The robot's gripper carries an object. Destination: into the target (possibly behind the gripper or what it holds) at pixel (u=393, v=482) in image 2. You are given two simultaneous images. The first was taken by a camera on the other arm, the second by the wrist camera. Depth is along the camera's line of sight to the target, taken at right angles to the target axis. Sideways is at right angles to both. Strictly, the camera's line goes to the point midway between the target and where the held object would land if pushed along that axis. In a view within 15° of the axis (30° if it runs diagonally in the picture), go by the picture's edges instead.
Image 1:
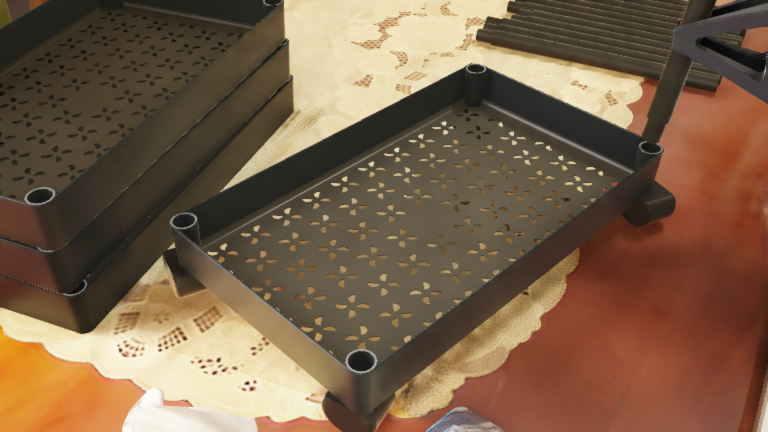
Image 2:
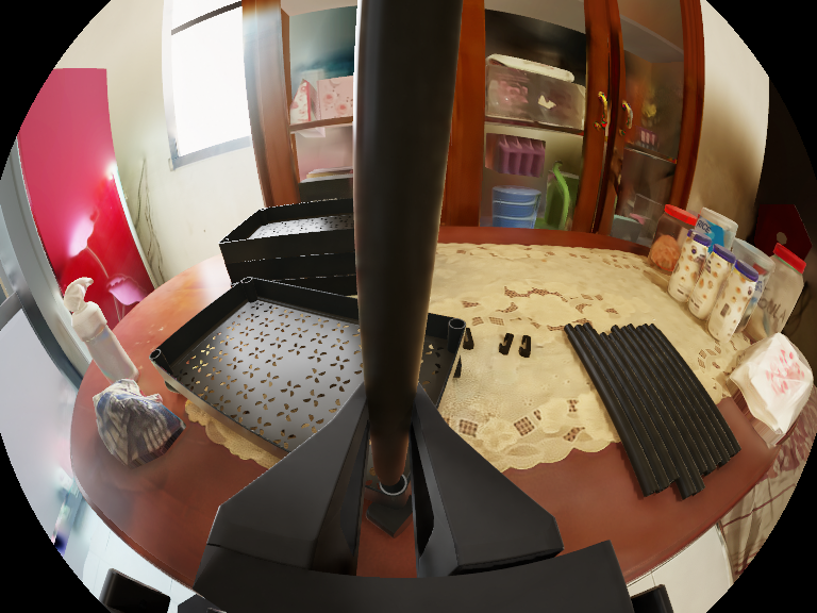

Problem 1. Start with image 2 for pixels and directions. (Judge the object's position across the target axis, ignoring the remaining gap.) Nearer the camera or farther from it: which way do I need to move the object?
Nearer the camera.

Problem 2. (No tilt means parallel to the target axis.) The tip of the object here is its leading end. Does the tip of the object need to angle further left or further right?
Further right

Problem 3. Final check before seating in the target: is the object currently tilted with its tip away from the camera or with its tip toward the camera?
It is tilted with its tip 6° away from the camera.

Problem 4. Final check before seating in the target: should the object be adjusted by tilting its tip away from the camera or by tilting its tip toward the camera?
It should be adjusted by tilting its tip 6° toward the camera.

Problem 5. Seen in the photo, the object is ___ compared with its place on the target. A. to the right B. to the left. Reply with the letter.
B

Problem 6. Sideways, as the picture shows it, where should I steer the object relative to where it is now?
Further right
